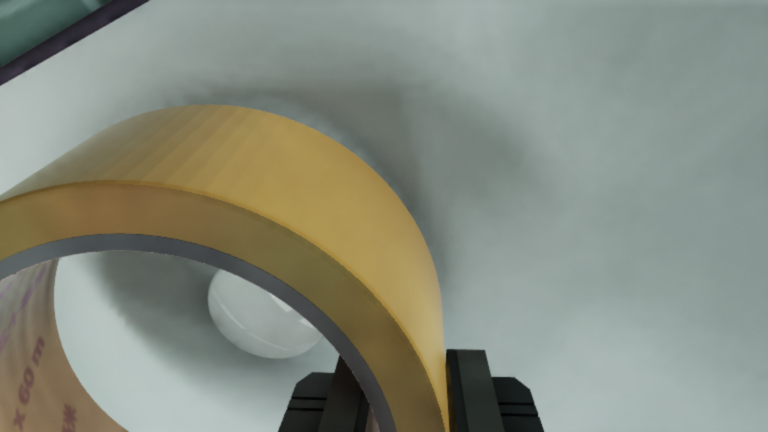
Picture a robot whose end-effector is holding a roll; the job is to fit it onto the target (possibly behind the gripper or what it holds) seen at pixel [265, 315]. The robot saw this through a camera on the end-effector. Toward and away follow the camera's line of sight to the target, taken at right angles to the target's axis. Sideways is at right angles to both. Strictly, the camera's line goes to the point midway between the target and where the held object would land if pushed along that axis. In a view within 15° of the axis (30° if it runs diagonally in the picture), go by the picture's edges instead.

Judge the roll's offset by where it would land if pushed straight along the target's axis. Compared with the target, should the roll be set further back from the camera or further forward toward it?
Further back
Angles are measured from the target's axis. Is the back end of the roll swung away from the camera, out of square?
No
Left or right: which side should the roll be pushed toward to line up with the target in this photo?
right
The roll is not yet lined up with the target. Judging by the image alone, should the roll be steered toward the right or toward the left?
Toward the right
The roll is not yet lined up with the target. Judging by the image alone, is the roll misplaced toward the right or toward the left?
Toward the left
